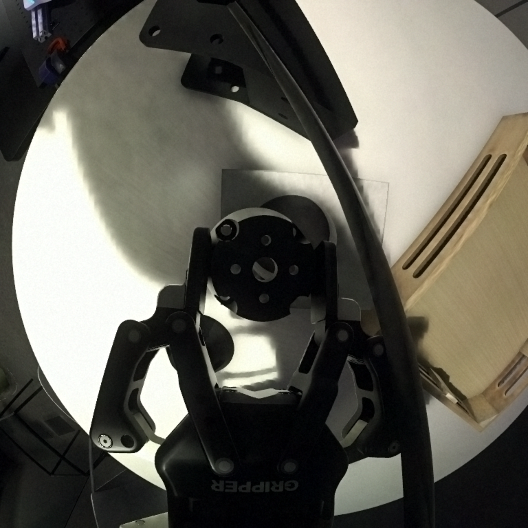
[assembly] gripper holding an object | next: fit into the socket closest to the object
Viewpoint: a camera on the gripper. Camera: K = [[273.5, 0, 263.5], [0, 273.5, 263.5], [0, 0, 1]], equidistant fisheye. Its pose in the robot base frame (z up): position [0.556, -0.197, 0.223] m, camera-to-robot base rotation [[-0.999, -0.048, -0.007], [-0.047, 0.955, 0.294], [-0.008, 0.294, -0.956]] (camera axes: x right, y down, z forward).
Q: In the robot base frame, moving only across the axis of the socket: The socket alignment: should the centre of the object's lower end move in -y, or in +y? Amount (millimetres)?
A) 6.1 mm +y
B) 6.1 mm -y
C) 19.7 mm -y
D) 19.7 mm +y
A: B
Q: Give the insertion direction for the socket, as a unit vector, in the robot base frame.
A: [0.00, 0.00, -1.00]
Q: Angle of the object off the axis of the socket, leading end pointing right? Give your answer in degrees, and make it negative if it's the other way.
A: -7.9
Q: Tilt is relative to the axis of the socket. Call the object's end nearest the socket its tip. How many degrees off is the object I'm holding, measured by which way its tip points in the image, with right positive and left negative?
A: -7.9°
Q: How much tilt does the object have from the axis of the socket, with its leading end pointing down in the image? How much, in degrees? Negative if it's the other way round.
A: 11.6
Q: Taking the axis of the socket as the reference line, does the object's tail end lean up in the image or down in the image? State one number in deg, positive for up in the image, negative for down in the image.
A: 11.6
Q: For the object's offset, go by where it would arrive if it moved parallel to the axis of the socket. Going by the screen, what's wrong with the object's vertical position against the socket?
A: It's low
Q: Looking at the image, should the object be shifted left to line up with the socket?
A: No
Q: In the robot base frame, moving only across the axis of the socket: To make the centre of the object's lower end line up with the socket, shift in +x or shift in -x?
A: -x
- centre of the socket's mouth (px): (291, 242)
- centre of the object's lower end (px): (256, 262)
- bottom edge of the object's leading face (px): (258, 315)
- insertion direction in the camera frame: [0.01, -0.29, 0.96]
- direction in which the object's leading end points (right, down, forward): [-0.13, -0.09, 0.99]
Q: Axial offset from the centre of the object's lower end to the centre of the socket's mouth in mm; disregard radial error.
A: Unclear when looking along the axis: roughly 28 to 47 mm. A look from the side would settle it.
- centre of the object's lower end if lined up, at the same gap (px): (295, 254)
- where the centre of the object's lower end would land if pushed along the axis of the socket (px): (258, 249)
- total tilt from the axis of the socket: 14.1°
